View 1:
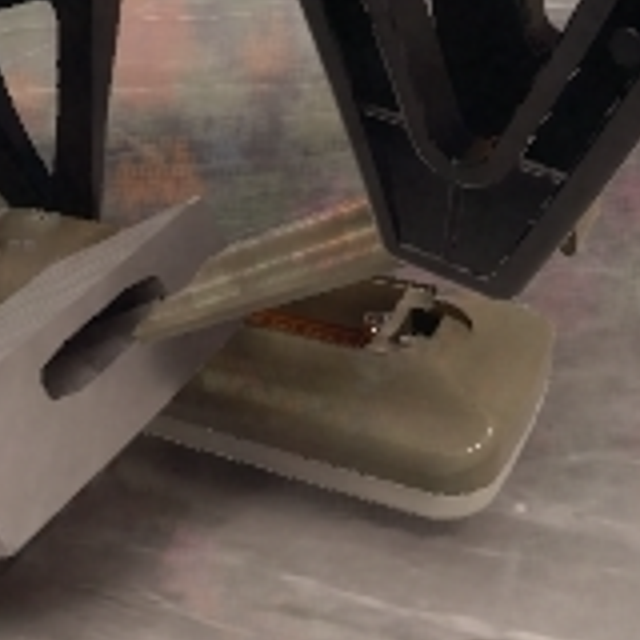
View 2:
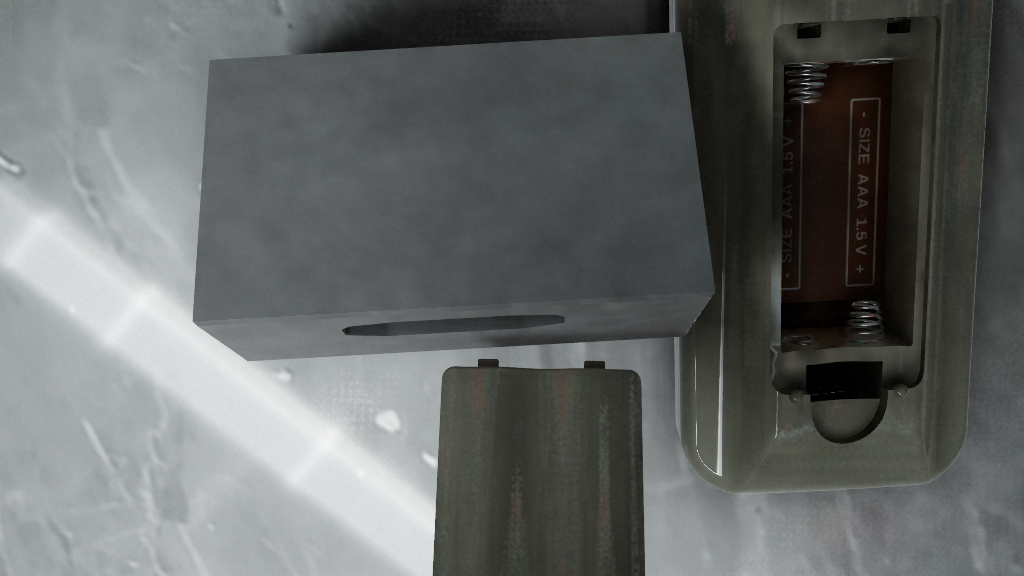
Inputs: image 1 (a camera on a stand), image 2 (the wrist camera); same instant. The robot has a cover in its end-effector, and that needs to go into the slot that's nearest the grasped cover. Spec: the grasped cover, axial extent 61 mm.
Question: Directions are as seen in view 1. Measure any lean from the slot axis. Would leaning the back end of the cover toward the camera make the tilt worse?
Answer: Yes

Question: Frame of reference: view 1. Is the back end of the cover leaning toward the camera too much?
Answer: Yes

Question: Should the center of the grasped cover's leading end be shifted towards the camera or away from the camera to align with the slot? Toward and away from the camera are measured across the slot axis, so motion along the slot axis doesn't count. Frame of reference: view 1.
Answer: towards

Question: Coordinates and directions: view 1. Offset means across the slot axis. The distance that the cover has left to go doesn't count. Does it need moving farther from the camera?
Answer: No.

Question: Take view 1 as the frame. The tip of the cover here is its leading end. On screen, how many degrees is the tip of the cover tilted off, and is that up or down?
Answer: 2.3°, up

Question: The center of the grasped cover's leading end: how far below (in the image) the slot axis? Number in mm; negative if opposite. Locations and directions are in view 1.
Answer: -1
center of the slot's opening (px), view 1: (108,334)
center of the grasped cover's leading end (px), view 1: (179,296)
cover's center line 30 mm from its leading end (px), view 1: (351,238)
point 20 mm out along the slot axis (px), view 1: (219,292)
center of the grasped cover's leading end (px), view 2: (541,358)
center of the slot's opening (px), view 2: (454,325)
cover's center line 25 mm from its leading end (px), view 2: (538,570)
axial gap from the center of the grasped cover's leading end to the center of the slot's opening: 5 mm
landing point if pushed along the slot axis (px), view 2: (539,323)
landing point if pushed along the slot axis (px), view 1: (156,305)
